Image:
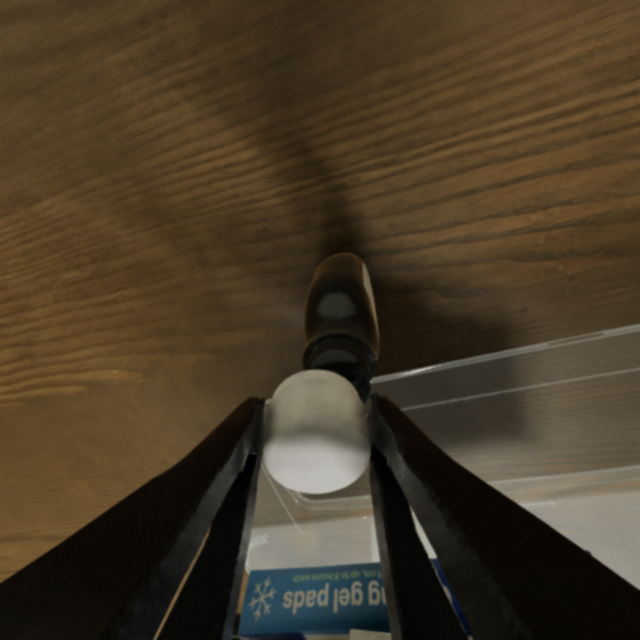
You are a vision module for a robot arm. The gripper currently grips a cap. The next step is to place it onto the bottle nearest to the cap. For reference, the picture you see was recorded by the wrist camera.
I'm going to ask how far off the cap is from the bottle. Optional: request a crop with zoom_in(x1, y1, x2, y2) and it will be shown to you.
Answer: zoom_in(220, 310, 390, 480)
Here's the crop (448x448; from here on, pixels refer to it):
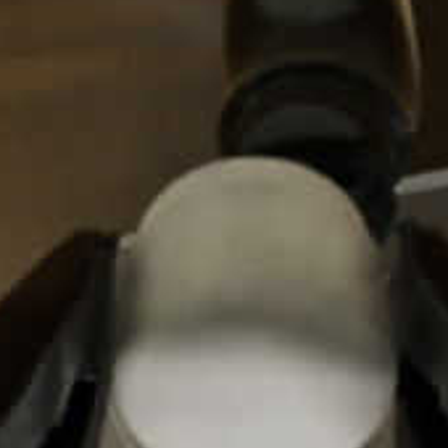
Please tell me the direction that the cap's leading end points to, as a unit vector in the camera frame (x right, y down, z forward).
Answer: [-0.03, -0.42, 0.91]
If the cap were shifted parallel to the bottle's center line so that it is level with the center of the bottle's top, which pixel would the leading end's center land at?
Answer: (262, 202)
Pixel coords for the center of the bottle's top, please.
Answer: (306, 205)
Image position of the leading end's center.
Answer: (252, 252)
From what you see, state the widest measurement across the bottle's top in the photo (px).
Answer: 180 px
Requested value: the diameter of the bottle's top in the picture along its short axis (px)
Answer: 143 px
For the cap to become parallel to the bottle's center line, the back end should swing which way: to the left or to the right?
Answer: Left
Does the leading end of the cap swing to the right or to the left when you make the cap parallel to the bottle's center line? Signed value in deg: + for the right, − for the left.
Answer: 8
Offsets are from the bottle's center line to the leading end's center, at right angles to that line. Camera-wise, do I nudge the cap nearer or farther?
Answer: nearer
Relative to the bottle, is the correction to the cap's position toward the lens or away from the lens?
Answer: Toward the lens
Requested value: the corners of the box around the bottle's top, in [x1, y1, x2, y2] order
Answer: [217, 130, 397, 274]
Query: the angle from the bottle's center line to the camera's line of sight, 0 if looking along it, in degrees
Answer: 38°
